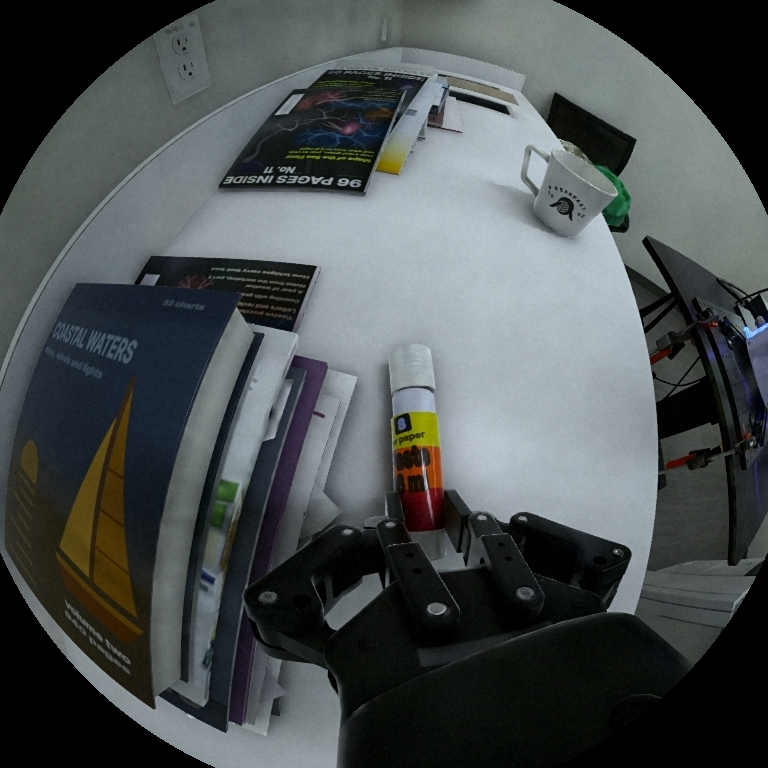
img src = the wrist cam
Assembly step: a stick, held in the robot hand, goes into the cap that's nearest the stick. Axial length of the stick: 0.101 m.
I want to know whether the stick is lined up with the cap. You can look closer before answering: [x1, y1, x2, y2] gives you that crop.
[280, 340, 500, 560]
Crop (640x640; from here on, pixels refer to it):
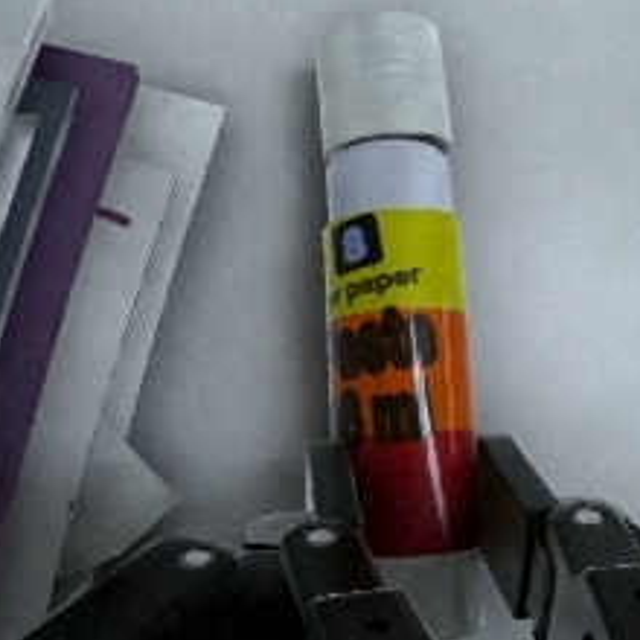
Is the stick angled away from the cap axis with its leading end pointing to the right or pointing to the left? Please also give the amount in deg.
right, 1 degree
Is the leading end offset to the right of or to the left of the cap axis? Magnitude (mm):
left, 0.5 mm
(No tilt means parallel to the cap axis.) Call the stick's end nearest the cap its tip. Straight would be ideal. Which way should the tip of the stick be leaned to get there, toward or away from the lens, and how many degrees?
Toward the lens, 3°
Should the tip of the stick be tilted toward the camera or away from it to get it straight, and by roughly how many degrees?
Toward the camera, 3°
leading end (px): [386, 158]
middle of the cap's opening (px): [388, 154]
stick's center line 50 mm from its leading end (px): [401, 386]
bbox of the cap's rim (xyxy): [328, 134, 448, 172]
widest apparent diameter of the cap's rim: 121 px
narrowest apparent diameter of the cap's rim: 36 px
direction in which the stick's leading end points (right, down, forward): [-0.03, -0.92, 0.39]
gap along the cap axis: 1.3 mm
